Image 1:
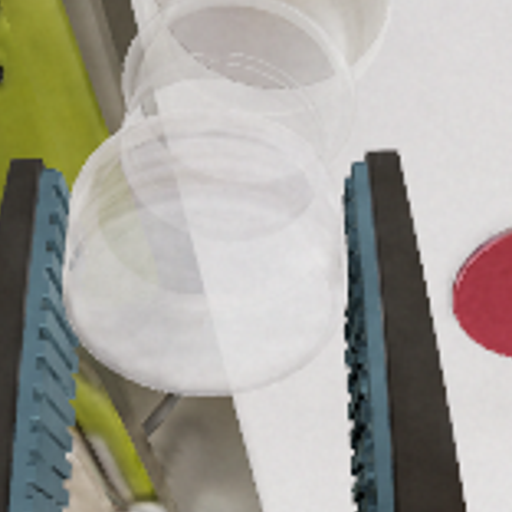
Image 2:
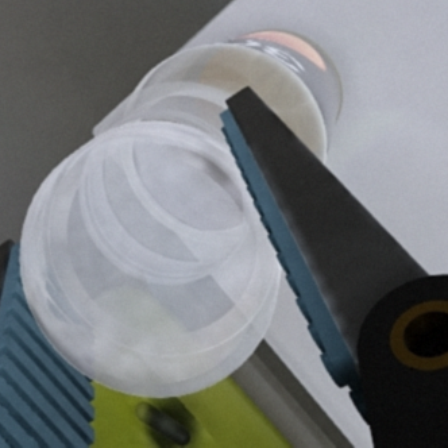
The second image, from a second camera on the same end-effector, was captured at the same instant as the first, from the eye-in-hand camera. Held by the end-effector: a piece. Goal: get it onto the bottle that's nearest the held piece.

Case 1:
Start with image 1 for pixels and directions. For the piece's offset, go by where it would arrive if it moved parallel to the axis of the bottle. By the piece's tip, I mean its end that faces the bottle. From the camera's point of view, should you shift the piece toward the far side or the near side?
The near side

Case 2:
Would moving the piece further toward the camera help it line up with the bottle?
Yes

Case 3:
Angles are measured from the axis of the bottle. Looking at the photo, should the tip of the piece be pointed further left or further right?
It should be pointed further right.

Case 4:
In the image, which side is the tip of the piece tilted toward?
Left

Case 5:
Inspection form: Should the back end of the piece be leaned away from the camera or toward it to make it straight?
The back end should be leaned 4° away from the camera.

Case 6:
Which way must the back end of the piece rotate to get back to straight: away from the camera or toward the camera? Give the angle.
Away from the camera, 4°
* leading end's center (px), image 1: (206, 217)
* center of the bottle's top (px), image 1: (221, 154)
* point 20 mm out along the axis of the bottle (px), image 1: (196, 237)
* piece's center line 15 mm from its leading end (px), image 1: (205, 285)
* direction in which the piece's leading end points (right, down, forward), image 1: [0.02, -0.52, 0.85]
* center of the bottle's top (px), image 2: (161, 197)
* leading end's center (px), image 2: (158, 238)
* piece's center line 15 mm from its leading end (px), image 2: (145, 258)
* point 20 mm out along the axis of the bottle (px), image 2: (128, 229)
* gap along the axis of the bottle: 10.0 mm
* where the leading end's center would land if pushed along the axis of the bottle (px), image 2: (172, 222)
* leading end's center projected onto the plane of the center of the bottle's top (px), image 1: (218, 178)

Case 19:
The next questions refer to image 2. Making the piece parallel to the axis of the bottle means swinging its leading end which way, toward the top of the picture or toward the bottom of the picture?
up

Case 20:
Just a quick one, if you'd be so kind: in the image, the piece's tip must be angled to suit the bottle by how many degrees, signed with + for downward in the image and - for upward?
-7°
